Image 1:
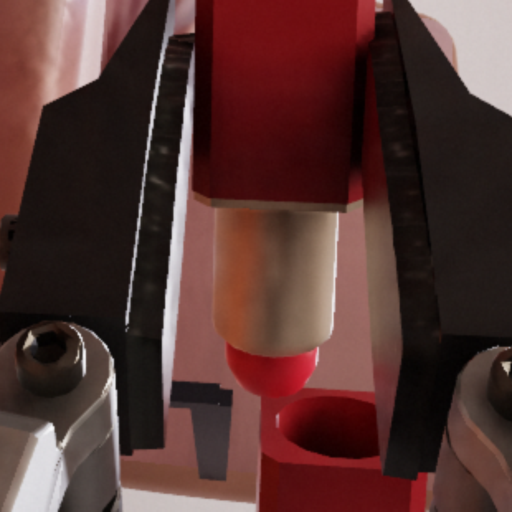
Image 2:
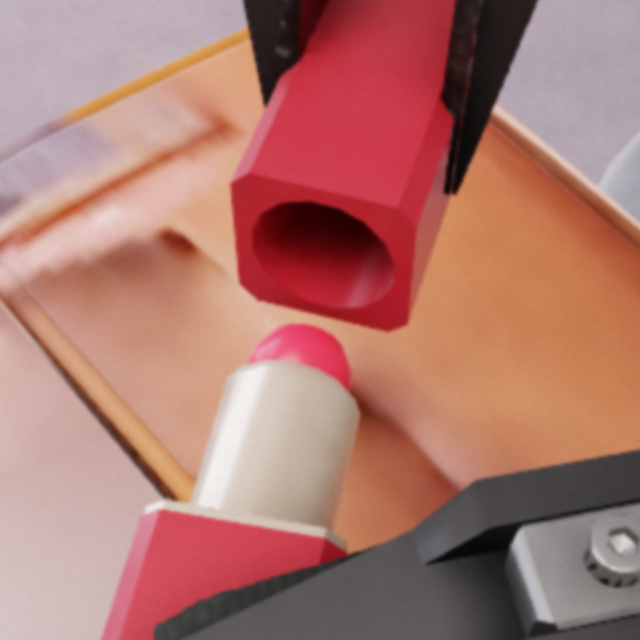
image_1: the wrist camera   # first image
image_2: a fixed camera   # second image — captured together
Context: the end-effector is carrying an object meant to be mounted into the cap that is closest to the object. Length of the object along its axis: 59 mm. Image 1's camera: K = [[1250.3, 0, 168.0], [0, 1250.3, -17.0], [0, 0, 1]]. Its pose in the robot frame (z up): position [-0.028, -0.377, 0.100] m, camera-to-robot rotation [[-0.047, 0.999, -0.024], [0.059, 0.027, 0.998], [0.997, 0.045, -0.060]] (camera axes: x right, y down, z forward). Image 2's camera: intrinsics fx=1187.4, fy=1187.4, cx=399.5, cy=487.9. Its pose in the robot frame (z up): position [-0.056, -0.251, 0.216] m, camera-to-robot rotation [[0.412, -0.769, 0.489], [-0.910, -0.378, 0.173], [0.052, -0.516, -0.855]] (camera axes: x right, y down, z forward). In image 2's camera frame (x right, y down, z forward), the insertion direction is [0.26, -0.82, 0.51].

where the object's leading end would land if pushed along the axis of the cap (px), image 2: (320, 310)
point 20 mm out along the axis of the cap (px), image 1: (348, 279)
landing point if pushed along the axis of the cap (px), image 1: (268, 419)
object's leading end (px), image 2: (309, 337)
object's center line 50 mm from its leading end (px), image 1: (282, 19)
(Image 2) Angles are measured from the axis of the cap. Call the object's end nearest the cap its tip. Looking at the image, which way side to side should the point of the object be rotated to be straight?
Right
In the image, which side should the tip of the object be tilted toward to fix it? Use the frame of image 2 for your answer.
Right
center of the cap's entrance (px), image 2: (322, 257)
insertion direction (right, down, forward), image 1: [-0.03, 0.99, 0.14]
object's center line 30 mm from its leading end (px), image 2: (249, 564)
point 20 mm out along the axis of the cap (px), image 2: (266, 397)
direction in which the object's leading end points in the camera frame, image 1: [-0.01, 0.97, 0.23]
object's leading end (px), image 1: (270, 389)
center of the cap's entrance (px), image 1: (340, 425)
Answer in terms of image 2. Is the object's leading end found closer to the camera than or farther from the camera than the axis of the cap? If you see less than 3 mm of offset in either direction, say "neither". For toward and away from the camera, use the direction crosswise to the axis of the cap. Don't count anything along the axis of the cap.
farther
